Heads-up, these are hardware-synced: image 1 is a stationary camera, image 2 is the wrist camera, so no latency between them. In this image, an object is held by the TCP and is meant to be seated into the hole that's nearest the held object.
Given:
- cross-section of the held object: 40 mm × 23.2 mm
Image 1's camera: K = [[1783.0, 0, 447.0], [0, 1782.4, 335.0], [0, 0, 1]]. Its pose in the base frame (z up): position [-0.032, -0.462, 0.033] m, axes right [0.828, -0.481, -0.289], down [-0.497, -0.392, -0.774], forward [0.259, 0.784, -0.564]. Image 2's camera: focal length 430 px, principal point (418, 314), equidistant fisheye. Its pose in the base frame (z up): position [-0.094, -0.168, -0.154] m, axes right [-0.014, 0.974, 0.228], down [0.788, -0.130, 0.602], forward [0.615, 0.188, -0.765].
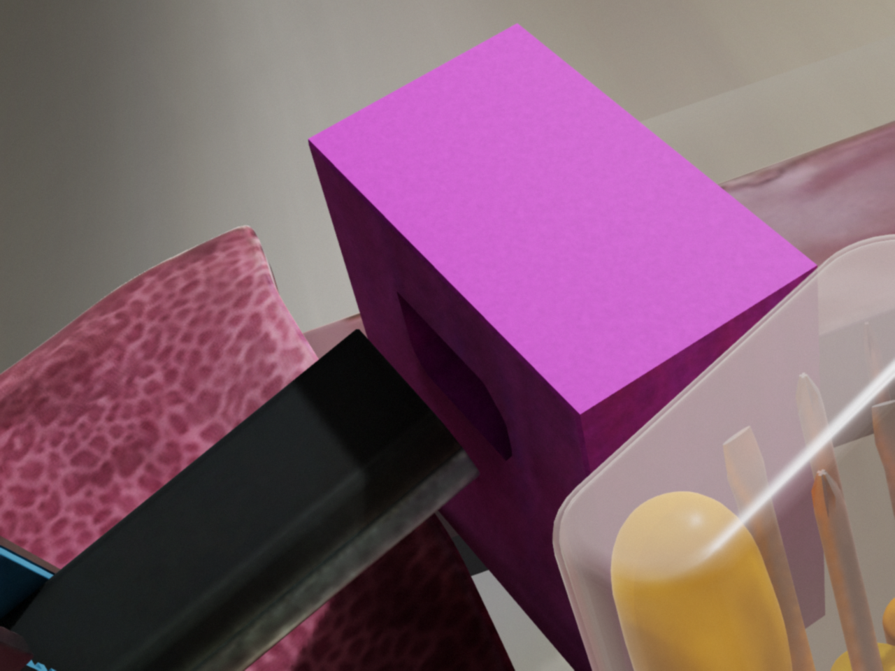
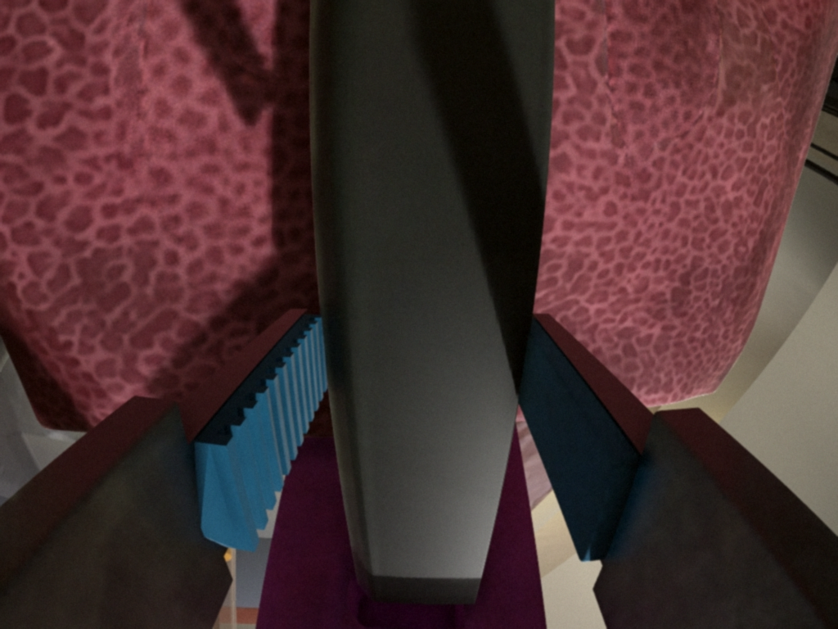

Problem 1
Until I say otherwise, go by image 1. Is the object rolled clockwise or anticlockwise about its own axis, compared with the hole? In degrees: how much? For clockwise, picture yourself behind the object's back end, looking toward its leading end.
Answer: Clockwise, 1°
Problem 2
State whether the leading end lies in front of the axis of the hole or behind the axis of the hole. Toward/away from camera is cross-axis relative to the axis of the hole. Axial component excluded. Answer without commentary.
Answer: Behind
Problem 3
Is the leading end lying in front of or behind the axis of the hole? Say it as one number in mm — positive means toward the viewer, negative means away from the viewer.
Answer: -6.8
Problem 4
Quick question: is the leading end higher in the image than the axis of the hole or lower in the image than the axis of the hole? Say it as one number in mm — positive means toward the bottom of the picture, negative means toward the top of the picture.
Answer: 0.9
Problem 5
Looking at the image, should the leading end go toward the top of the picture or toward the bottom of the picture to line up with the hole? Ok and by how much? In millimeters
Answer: Up, 0.9 mm
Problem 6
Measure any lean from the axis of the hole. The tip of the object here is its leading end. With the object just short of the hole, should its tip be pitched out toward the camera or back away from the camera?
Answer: Back away from the camera
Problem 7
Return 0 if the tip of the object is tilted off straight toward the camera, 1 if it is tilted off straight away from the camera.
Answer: 0
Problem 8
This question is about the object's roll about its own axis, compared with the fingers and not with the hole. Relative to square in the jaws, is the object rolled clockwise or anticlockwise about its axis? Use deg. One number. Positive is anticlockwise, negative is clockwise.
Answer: 0
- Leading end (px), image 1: (423, 406)
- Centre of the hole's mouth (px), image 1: (456, 380)
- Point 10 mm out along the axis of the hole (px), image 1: (417, 404)
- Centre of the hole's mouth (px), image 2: (405, 596)
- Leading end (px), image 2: (415, 576)
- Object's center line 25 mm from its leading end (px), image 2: (416, 537)
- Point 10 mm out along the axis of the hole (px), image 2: (404, 589)
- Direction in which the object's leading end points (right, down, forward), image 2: [-0.02, 0.90, 0.43]
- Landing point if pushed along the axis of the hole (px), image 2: (415, 582)
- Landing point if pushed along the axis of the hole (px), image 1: (451, 388)
